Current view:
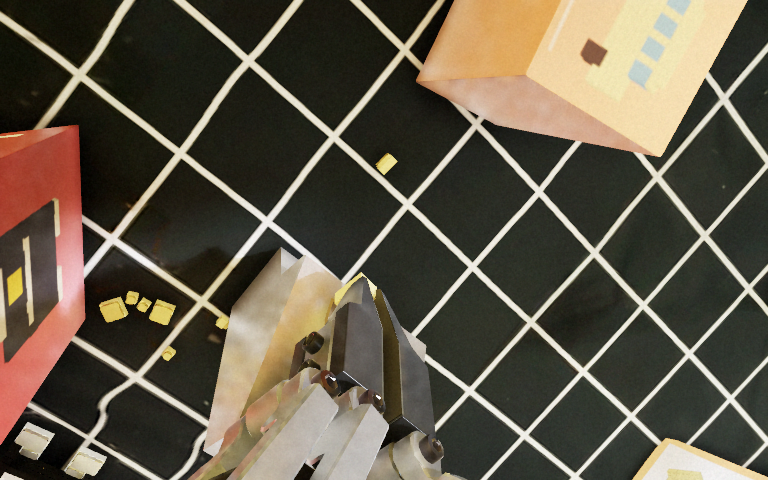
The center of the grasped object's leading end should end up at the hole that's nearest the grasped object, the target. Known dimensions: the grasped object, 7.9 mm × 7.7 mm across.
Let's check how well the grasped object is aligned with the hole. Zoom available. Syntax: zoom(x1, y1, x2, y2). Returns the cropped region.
zoom(290, 280, 390, 380)
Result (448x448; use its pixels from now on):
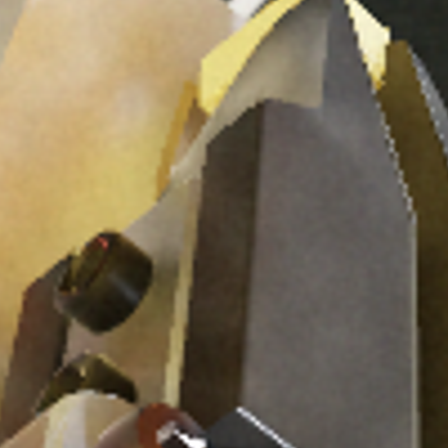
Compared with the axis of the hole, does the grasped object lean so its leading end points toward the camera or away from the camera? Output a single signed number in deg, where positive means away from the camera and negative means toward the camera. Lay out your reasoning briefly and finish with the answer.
If it were straight, the grasped object would be seen about 50° from end-on
It's seen about 68° from end-on
Its back end leans 68 - 50 = 18° away from the camera, so its leading end points toward the camera
=> -18
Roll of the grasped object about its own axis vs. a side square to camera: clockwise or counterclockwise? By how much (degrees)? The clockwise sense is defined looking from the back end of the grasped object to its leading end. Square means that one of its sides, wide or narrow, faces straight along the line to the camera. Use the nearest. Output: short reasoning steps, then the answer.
Across its leading end, its midline runs from (200, 87) to (272, 153)
Square to the camera, that would run from (204, 78) to (269, 162)
So it's rolled about 25° counterclockwise
=> counterclockwise, 25°
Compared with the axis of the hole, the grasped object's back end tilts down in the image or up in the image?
up
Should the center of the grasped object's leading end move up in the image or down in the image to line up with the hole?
down
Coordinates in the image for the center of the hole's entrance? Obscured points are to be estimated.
(230, 181)
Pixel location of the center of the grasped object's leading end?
(236, 120)
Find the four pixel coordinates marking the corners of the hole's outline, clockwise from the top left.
(194, 95), (294, 168), (268, 270), (162, 195)
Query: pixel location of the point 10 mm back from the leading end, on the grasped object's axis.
(339, 39)
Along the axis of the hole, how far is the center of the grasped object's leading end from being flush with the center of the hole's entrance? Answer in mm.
4.4 mm
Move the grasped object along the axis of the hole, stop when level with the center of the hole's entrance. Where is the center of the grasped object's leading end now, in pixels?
(200, 147)
